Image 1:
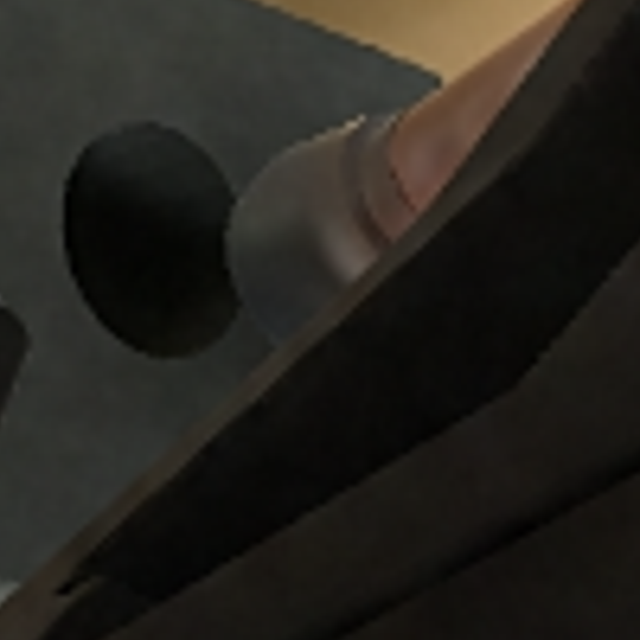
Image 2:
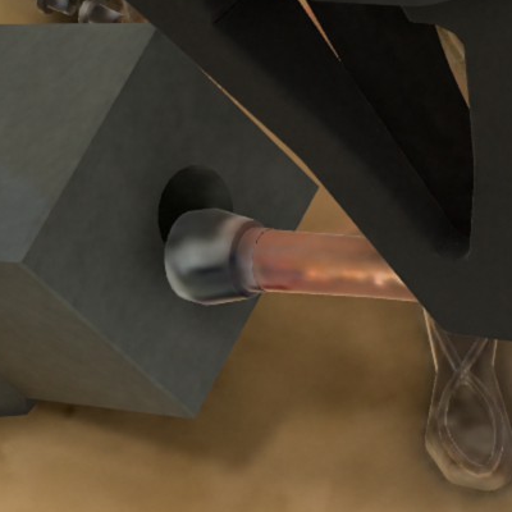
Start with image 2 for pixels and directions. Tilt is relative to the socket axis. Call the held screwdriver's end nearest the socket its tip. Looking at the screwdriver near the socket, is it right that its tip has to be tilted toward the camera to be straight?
No
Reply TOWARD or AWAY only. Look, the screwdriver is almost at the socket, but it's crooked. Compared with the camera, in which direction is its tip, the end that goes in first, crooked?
TOWARD
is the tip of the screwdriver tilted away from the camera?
no
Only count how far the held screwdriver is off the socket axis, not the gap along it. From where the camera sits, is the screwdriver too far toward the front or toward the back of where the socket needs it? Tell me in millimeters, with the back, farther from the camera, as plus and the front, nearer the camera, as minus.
-5.7 mm
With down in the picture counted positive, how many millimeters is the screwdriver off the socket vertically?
5.9 mm
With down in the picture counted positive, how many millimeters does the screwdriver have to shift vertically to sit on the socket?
-5.9 mm
